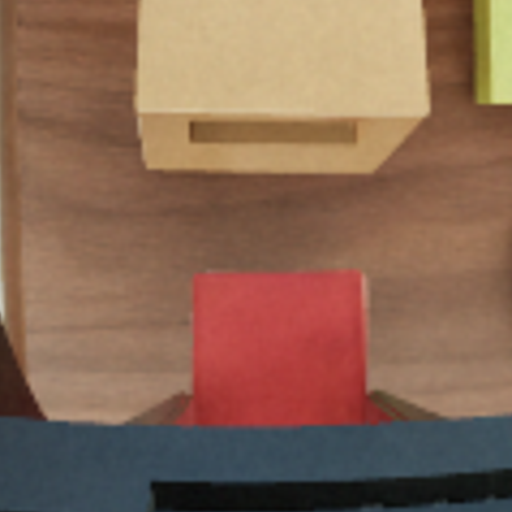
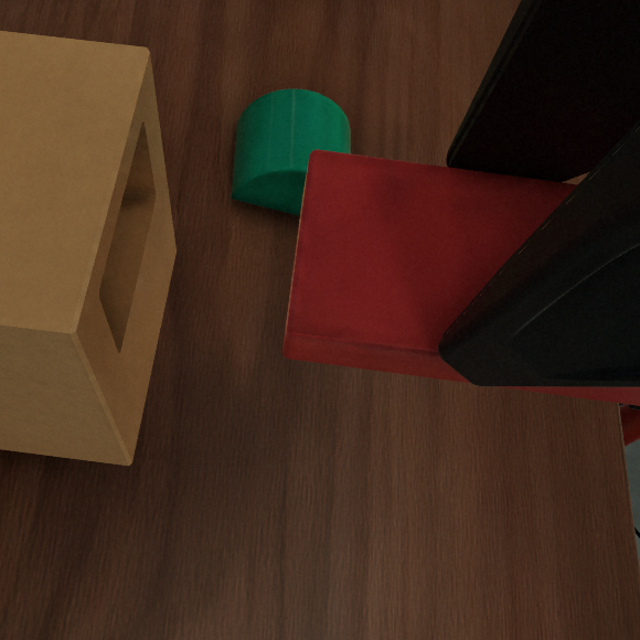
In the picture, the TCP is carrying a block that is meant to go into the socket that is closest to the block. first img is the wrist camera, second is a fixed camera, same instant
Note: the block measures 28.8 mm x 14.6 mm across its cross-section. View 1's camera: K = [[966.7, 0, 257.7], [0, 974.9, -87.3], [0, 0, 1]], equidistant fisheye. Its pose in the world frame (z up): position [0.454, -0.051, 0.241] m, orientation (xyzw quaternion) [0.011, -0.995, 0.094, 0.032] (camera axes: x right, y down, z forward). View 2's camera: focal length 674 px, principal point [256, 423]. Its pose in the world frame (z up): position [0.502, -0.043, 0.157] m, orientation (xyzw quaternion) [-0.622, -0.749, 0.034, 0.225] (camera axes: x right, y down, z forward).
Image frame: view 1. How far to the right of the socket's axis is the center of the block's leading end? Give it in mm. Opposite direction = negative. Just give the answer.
0.4
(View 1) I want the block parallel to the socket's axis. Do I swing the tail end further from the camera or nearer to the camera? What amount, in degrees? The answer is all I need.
nearer, 2°
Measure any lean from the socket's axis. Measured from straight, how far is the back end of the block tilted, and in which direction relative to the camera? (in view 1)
2°, away from the camera
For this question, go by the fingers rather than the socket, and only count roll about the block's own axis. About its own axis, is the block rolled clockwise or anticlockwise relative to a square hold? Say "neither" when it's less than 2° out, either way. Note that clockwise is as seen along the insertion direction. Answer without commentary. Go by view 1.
anticlockwise
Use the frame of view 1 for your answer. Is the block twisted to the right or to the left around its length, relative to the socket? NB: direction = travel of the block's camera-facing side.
left
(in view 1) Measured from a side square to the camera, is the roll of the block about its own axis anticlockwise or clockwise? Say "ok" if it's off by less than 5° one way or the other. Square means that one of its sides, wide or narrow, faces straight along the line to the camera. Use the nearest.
anticlockwise
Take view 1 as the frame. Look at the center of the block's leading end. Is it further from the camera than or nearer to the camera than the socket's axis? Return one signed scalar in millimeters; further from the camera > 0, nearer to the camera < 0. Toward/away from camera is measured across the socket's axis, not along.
0.3
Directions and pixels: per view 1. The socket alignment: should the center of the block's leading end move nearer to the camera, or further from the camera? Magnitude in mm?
nearer, 0.3 mm
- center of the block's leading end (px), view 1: [281, 274]
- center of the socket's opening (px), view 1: [278, 133]
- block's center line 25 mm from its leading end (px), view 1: [283, 417]
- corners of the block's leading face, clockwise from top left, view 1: [190, 272], [363, 268], [367, 273], [208, 277]
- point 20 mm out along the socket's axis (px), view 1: [279, 245]
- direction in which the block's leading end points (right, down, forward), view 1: [-0.01, -0.91, 0.42]
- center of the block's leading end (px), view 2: [294, 257]
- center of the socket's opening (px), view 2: [131, 238]
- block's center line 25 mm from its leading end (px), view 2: [456, 278]
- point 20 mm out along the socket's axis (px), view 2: [261, 254]
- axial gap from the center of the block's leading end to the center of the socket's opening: 25.0 mm
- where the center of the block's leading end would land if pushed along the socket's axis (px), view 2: [132, 237]
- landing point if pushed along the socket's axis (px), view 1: [280, 133]
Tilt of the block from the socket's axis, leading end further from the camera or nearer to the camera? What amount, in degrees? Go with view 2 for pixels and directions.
nearer, 2°
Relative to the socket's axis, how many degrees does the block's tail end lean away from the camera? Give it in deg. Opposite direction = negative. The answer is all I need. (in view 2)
2
